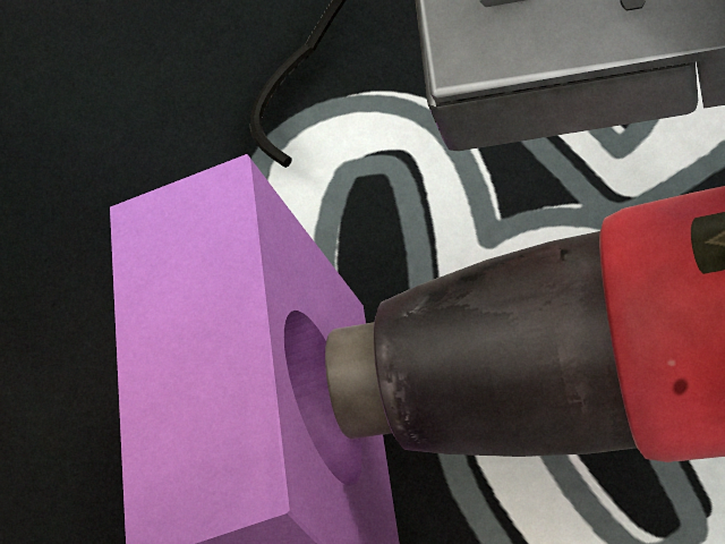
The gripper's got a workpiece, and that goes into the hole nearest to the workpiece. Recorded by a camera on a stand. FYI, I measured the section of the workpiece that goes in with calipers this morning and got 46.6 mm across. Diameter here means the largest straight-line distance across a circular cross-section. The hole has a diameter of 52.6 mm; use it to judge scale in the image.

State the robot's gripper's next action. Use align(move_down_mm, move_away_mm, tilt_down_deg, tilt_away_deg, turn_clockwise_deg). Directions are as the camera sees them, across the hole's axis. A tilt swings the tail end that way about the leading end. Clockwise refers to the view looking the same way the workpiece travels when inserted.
align(2.0, -2.7, -10, -2, 0)
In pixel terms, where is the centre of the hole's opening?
[324, 397]
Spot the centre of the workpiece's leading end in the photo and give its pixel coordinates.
[340, 384]
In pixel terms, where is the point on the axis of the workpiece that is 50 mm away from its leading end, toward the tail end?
[511, 356]
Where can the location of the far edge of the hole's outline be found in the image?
[347, 389]
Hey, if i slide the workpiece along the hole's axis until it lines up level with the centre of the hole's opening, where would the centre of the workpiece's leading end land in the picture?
[324, 390]
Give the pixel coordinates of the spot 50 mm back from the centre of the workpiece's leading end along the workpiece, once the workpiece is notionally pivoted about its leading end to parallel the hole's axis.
[502, 327]
